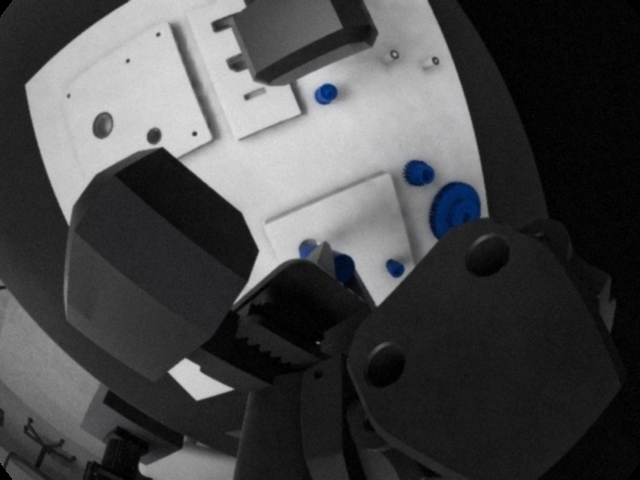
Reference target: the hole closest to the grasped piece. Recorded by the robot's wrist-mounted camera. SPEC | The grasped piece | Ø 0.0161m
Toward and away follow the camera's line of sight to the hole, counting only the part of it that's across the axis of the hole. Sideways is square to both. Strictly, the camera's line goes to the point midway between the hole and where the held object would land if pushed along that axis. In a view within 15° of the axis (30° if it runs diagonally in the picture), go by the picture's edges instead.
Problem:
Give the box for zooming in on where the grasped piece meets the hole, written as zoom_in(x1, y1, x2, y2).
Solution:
zoom_in(250, 210, 370, 330)
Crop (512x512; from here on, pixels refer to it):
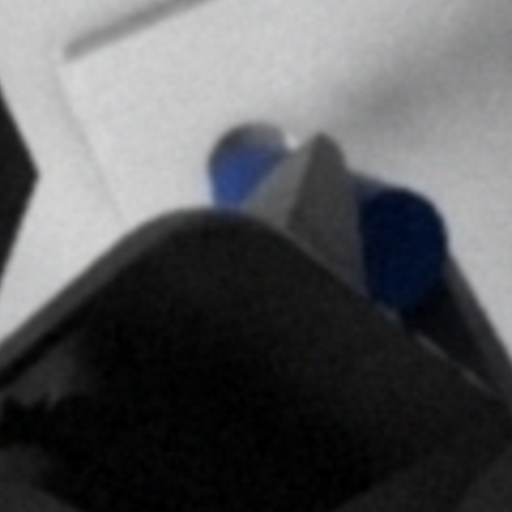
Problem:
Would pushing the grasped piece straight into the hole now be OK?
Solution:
No. Swing the grasped piece's tail end 13.5 deg to the left and 5.1 deg away from the viewer, pivoting on its leading end. Move the grasped piece 1 mm to the right and 4 mm away from the viewer. Then push it straight in.
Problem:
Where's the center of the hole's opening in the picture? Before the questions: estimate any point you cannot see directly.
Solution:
(255, 167)
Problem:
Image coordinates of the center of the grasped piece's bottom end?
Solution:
(257, 188)
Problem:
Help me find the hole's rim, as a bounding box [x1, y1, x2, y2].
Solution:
[208, 122, 300, 210]
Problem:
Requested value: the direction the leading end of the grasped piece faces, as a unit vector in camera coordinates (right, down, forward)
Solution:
[-0.38, -0.12, 0.92]
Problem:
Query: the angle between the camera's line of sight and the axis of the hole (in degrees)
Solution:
22.5 deg
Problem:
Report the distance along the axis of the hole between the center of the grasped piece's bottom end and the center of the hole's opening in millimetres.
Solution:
18 mm
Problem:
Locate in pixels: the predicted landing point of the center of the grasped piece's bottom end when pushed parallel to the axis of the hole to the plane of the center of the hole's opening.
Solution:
(238, 151)
